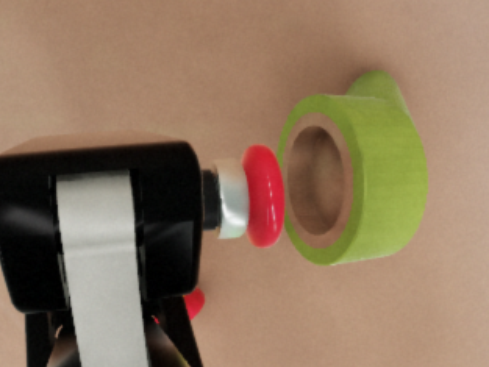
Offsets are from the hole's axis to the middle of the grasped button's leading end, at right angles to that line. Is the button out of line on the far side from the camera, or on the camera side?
On the far side from the camera, 3.0 mm.
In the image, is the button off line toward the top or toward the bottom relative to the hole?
Toward the bottom
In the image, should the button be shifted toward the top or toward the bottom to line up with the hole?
Toward the top
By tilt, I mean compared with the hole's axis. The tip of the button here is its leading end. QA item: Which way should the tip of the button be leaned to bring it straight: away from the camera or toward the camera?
The tip should be leaned 7.9° away from the camera.
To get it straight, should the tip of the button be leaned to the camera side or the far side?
Lean it 7.9° to the far side.
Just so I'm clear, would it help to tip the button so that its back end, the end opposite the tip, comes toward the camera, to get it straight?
Yes
